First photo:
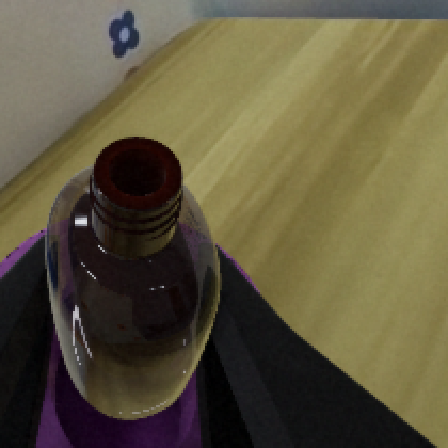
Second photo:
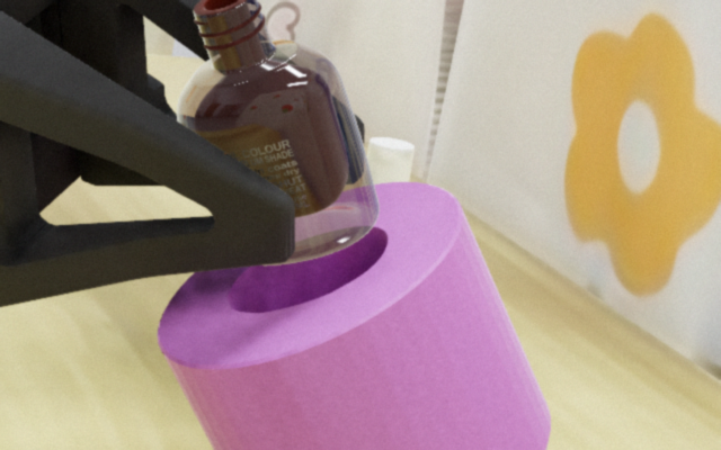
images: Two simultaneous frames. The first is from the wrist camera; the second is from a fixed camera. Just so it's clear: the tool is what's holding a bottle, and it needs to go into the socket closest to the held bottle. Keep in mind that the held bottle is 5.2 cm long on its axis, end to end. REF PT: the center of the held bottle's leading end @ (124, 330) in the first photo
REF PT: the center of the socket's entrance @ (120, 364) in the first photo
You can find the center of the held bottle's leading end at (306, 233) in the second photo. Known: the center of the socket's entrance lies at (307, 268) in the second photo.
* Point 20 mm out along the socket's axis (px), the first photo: (124, 336)
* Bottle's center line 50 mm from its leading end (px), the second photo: (226, 11)
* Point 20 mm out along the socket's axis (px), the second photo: (267, 186)
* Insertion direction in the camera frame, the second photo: [0.39, 0.84, 0.39]
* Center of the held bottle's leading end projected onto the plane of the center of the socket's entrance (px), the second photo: (322, 267)
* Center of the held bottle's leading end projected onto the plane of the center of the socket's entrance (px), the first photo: (122, 342)
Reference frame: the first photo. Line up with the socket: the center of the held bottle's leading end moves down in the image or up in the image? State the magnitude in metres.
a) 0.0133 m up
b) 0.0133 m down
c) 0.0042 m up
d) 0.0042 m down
d
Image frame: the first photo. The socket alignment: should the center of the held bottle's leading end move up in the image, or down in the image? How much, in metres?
Down, 0.0042 m
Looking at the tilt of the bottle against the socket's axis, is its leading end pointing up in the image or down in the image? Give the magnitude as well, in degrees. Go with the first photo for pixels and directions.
Down, 6°
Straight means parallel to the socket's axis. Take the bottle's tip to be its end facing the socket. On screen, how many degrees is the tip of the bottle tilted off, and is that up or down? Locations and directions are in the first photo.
6°, down
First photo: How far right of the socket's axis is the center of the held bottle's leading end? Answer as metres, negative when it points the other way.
+0.0003
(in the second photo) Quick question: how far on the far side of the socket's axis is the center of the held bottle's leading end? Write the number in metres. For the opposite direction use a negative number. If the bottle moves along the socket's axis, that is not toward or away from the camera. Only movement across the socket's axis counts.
-0.0029
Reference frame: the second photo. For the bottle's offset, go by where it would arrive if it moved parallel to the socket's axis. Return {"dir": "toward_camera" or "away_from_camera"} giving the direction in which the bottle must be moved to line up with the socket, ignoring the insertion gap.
{"dir": "away_from_camera"}
